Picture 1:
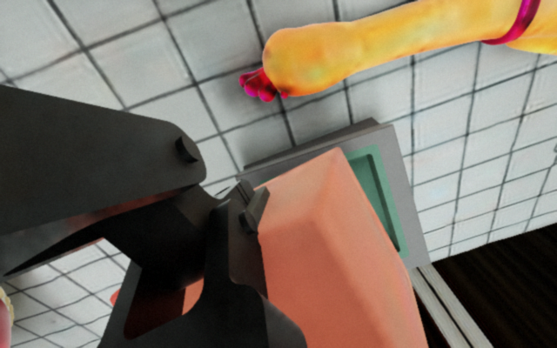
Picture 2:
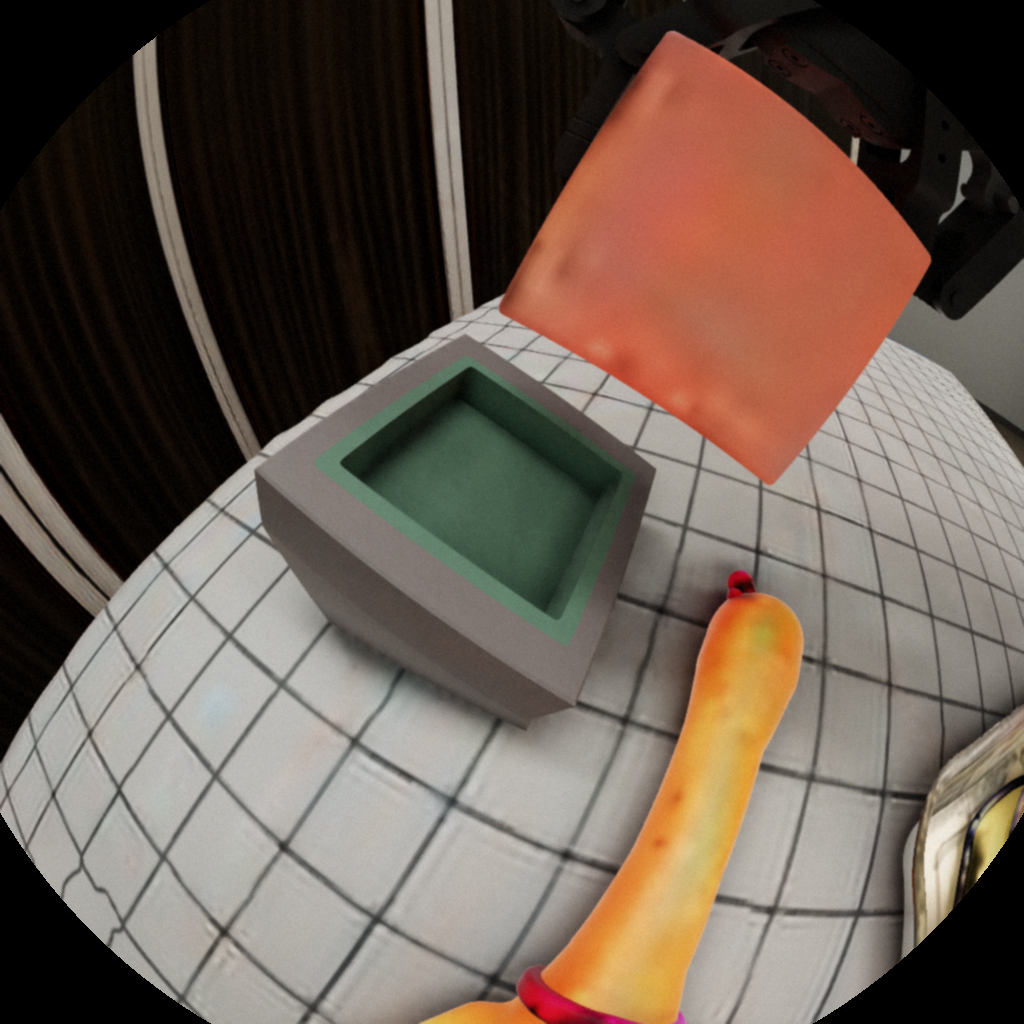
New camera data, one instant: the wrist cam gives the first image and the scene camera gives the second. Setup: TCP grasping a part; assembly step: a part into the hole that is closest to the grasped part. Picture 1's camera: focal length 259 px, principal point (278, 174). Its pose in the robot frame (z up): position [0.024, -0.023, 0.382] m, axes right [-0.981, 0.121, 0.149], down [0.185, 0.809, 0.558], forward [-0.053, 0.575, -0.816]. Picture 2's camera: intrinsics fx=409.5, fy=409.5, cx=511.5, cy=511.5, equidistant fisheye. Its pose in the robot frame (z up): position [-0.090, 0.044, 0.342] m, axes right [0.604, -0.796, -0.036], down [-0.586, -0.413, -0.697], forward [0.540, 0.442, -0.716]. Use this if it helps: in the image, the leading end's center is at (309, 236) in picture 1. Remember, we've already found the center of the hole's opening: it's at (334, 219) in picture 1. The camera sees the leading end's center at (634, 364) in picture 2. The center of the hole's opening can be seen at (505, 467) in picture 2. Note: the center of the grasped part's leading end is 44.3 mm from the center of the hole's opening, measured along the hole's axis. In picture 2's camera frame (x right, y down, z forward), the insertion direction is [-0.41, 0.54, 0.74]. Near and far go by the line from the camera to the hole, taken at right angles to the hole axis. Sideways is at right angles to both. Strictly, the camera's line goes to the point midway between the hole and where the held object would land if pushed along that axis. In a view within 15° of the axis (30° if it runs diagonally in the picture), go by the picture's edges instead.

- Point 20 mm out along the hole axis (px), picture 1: (338, 231)
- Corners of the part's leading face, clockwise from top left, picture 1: (222, 204), (340, 144), (409, 273), (286, 306)
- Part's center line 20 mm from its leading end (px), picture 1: (301, 260)
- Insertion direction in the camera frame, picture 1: [0.08, -0.18, 0.98]
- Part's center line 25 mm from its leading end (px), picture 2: (684, 288)
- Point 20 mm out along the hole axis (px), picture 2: (534, 422)
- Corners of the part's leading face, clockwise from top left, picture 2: (493, 312), (534, 292), (700, 394), (772, 491)
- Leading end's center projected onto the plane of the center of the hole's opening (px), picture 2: (556, 465)
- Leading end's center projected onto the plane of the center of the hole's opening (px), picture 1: (307, 208)
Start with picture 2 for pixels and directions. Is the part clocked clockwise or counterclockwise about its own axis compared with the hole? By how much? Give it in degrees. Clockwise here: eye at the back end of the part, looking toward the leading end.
11° counterclockwise
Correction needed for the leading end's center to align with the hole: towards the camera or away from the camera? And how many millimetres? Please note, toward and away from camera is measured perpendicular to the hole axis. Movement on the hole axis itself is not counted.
15 mm towards
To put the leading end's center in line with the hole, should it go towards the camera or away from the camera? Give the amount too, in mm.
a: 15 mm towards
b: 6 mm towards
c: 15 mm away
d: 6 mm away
a
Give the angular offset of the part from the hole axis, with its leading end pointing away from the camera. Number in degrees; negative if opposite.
-14
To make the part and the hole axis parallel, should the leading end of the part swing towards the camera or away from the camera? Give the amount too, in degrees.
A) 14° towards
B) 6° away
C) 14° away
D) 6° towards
C
